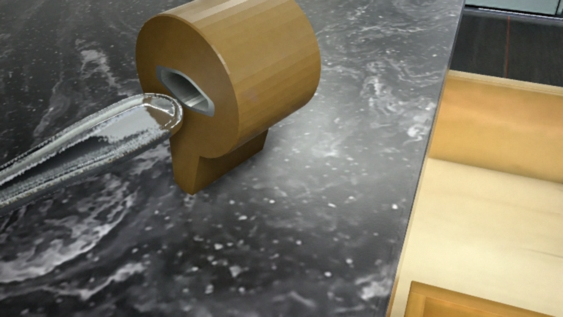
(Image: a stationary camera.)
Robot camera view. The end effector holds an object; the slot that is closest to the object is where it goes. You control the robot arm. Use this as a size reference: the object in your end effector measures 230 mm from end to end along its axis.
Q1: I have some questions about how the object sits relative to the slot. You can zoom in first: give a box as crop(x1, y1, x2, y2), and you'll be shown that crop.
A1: crop(0, 0, 290, 290)
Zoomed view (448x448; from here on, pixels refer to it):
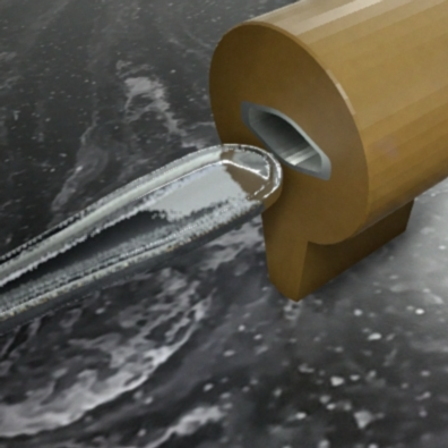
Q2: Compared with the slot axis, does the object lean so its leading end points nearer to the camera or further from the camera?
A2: nearer
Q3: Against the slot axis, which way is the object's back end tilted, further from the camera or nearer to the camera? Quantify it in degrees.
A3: further, 2°
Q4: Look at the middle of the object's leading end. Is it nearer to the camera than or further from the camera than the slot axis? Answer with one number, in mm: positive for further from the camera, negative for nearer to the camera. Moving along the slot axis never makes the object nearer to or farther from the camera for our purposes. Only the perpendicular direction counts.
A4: 4.9
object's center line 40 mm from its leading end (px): (92, 248)
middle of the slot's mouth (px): (284, 139)
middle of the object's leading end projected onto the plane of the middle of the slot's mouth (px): (277, 156)
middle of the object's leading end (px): (272, 159)
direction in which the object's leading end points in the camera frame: [0.67, -0.44, 0.60]
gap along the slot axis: 1.4 mm
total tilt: 2°
